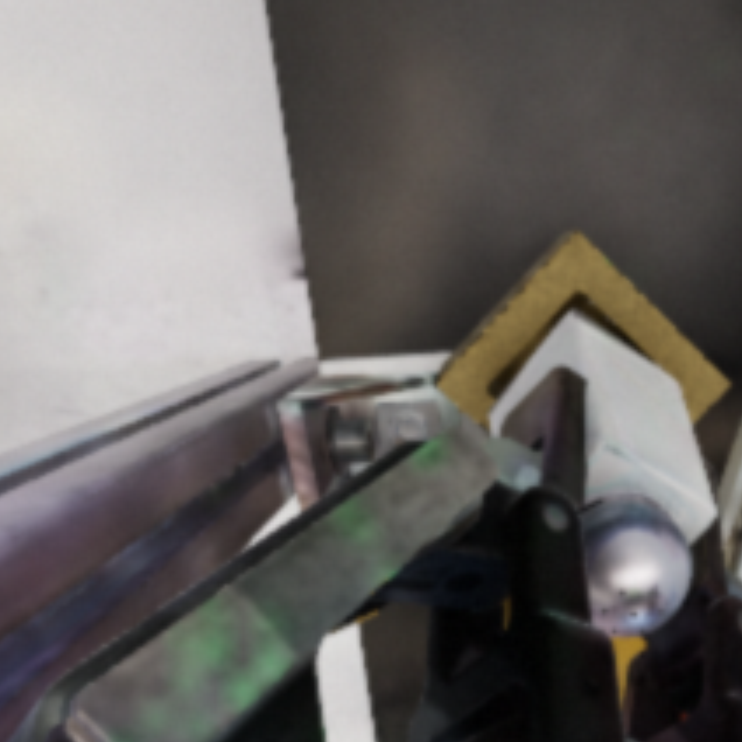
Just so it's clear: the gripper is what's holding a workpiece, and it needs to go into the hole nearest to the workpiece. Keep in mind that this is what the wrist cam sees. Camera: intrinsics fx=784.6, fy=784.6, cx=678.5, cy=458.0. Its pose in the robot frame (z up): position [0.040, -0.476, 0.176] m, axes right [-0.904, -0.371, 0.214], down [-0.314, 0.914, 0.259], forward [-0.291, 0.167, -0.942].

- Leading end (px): (585, 396)
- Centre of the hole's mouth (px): (582, 386)
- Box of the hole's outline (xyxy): [483, 287, 677, 478]
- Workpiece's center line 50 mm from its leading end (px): (610, 512)
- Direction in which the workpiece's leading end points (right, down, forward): [-0.20, -0.52, 0.83]
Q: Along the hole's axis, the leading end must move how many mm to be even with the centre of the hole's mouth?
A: Can't tell exactly from nearly end-on: about 4 to 25 mm. A side view would help.
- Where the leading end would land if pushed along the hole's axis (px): (581, 390)
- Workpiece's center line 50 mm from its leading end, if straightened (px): (611, 445)
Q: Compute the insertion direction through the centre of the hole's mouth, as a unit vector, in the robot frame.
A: [0.00, 0.00, -1.00]
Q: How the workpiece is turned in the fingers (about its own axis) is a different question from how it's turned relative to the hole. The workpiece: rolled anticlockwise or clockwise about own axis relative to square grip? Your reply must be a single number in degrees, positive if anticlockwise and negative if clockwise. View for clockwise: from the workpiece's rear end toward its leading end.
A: 0.7
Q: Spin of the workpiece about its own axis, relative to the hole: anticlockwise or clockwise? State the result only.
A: Anticlockwise
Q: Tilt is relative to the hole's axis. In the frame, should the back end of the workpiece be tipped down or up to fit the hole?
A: up
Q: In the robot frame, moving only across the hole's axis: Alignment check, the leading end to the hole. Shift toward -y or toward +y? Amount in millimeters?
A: -y, 1 mm
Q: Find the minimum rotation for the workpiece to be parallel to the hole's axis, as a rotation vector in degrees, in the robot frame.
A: [15, 6, 0]
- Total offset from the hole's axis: 1 mm
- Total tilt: 16.3°
